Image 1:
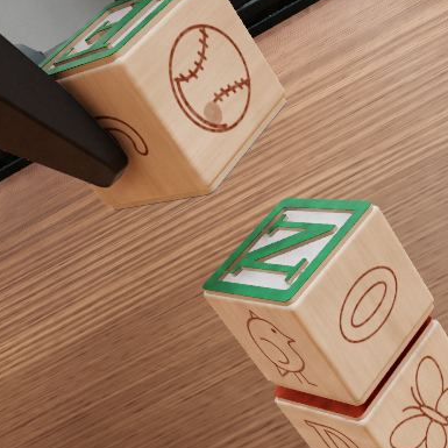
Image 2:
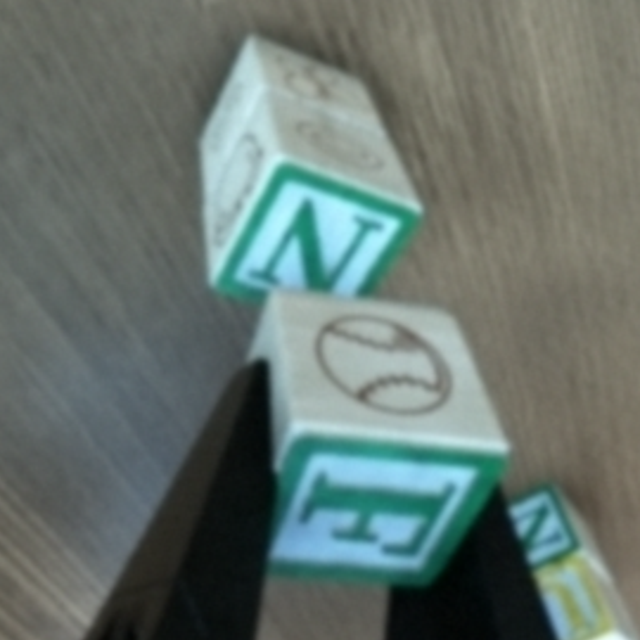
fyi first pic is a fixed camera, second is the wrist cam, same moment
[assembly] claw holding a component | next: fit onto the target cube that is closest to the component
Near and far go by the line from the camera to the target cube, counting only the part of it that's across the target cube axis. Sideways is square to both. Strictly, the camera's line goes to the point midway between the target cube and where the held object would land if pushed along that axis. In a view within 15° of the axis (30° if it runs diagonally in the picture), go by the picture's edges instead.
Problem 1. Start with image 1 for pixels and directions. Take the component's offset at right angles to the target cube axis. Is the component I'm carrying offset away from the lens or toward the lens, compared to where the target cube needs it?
It's offset away from the lens.
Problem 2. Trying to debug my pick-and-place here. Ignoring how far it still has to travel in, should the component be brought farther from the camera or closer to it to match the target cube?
Closer
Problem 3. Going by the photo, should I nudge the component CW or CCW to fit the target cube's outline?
Nudge it 11° CW.
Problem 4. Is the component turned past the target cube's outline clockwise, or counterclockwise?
counterclockwise
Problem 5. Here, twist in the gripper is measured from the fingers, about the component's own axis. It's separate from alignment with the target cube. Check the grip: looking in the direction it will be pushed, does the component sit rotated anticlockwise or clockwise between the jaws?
It sits rotated anticlockwise between the jaws.
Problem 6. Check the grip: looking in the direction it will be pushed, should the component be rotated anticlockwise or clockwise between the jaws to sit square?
It should be rotated clockwise between the jaws.
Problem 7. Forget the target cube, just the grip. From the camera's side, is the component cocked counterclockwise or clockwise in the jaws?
counterclockwise
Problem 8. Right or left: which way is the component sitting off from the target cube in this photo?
left
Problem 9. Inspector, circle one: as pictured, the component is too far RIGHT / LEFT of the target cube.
Left
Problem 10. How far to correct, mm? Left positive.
-4 mm
